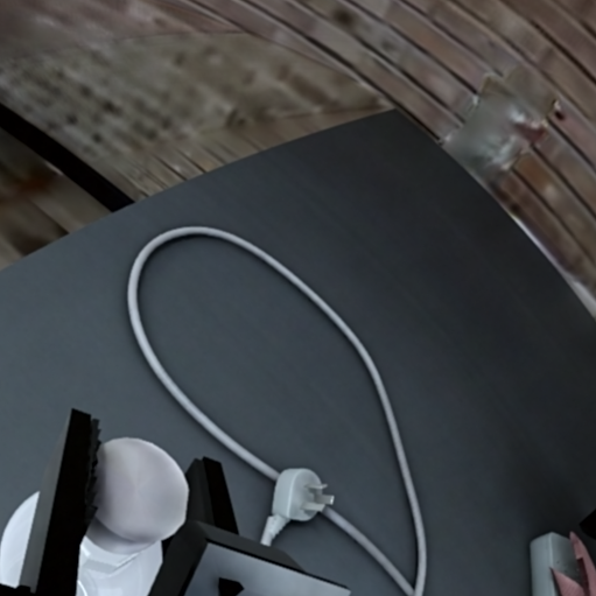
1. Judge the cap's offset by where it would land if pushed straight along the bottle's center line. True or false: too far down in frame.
False
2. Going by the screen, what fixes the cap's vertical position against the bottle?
Bring it lower
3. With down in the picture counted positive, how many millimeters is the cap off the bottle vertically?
-5.0 mm
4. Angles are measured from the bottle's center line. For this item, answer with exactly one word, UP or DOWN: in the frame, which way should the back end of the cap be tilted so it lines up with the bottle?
DOWN
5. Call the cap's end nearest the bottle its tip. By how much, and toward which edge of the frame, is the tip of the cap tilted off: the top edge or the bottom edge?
5° toward the bottom edge
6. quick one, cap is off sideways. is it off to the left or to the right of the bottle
to the right
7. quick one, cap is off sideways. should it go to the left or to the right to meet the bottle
to the left
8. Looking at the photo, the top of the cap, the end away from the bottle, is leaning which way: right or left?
right
